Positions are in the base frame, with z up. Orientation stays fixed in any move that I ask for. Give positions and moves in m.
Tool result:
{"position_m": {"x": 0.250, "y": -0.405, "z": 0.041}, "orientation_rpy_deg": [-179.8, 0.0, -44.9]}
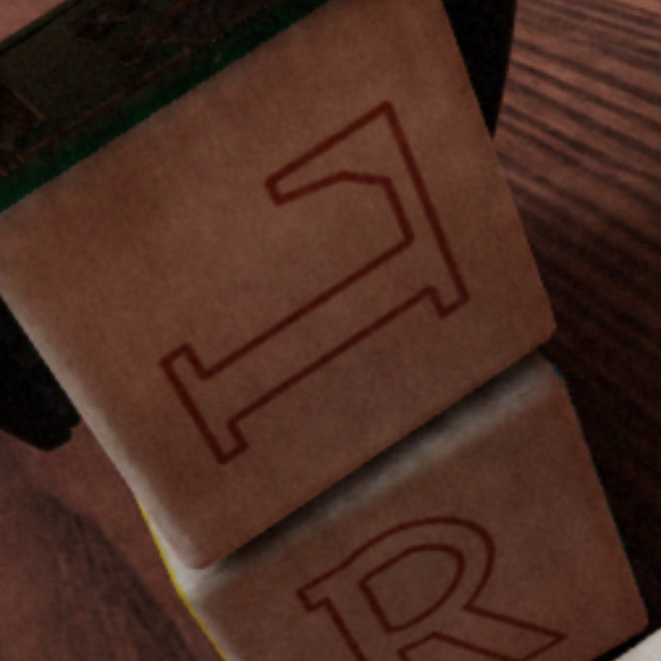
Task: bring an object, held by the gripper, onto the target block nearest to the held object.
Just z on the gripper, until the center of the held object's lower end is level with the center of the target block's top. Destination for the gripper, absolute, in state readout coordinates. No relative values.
{"x": 0.250, "y": -0.405, "z": 0.041}
